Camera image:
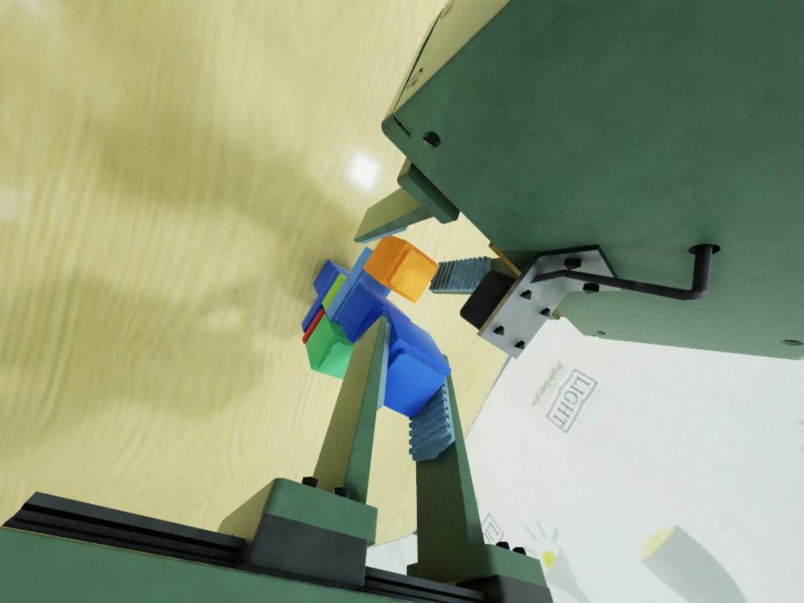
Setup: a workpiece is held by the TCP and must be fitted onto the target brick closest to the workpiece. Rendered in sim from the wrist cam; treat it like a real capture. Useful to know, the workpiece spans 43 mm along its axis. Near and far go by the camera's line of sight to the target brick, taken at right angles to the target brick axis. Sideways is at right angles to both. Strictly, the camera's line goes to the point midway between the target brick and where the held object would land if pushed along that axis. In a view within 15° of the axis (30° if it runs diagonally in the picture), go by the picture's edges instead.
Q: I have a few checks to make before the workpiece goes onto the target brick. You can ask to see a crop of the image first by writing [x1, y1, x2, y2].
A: [360, 250, 510, 400]
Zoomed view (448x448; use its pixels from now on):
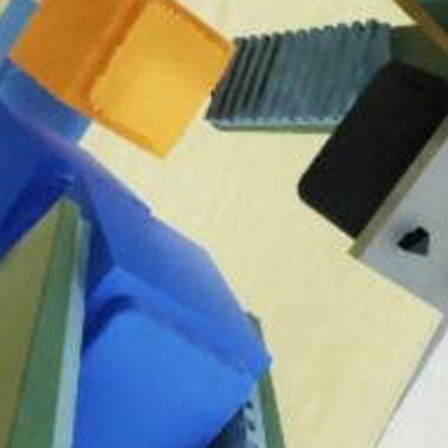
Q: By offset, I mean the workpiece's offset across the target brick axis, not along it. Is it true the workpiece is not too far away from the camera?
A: Yes
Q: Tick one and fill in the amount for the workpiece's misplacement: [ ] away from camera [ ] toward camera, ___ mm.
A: Toward camera, 4 mm
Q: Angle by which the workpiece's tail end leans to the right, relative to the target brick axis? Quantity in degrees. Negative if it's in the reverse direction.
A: -11
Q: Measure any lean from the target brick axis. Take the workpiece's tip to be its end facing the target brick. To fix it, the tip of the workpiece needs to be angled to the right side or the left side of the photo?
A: It needs to be angled to the left side.
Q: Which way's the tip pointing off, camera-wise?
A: Away from the camera.
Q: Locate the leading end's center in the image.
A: [98, 273]
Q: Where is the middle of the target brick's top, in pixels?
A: [71, 250]
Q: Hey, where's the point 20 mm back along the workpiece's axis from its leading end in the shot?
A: [114, 327]
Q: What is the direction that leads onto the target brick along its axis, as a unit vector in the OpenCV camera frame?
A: [-0.42, -0.35, 0.83]
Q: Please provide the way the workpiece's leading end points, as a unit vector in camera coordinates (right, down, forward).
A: [-0.18, -0.34, 0.92]
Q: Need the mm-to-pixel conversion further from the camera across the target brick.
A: 3.7
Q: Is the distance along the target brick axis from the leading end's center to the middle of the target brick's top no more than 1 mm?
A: No
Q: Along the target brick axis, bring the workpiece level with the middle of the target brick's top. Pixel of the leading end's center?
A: [66, 234]
